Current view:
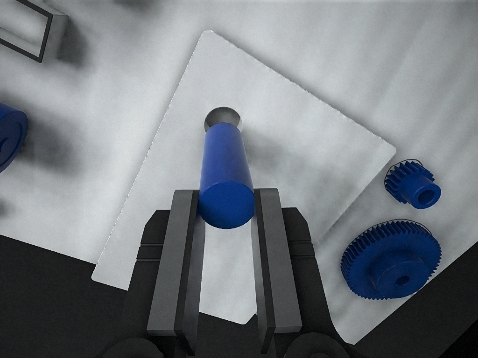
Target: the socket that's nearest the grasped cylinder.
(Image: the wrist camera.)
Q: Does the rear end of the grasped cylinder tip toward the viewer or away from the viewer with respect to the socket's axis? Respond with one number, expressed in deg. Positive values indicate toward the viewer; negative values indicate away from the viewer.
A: -0.6
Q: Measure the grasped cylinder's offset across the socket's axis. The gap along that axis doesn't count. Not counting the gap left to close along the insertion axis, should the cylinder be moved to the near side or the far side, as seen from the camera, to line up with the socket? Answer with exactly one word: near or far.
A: near
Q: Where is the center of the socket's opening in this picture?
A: (223, 125)
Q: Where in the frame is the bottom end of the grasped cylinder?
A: (223, 140)
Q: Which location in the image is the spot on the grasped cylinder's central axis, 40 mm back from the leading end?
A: (226, 189)
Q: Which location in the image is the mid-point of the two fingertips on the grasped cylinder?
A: (227, 227)
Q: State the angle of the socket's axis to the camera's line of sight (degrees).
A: 17.9°
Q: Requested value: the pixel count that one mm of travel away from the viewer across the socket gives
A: 2.2
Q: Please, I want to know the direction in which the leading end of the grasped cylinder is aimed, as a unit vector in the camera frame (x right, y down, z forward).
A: [-0.07, -0.49, 0.87]
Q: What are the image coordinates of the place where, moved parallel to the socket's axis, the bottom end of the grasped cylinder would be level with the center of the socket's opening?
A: (223, 132)
